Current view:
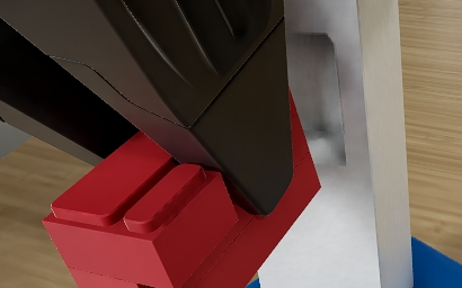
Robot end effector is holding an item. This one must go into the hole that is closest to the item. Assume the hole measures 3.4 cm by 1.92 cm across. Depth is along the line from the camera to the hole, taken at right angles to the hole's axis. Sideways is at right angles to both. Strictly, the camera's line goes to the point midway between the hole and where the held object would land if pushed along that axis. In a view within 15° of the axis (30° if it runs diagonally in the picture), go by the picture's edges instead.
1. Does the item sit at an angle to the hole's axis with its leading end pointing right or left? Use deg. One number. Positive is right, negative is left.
8.5

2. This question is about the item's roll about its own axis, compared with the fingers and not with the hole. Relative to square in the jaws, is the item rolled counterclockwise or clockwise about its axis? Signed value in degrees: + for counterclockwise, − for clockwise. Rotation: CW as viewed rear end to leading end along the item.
-2.1

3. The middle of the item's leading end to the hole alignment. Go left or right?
right

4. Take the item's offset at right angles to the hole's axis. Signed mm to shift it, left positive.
-2 mm

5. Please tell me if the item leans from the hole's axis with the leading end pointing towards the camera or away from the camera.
towards

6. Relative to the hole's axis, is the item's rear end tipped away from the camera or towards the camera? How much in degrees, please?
away, 8.4 deg

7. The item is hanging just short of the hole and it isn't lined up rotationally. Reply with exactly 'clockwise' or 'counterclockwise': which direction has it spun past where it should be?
counterclockwise

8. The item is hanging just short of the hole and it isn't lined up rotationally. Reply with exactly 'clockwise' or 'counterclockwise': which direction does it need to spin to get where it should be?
clockwise

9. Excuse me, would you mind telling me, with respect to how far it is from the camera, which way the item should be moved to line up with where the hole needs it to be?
Nearer the camera

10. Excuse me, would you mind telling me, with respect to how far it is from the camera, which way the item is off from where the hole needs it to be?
Too far from the camera

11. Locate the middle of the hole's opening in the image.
(298, 100)

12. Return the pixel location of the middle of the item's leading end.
(271, 125)

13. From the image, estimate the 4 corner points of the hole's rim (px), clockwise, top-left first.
(247, 30), (332, 33), (346, 166), (269, 159)

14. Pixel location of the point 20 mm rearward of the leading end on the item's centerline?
(215, 183)

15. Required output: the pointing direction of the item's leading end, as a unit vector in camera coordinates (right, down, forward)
[0.44, -0.48, 0.76]

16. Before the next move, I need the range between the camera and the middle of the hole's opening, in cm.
15.0 cm

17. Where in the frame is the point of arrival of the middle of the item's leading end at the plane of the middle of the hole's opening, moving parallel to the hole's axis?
(287, 99)

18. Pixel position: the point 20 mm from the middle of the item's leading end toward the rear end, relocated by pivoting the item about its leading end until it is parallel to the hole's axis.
(233, 184)
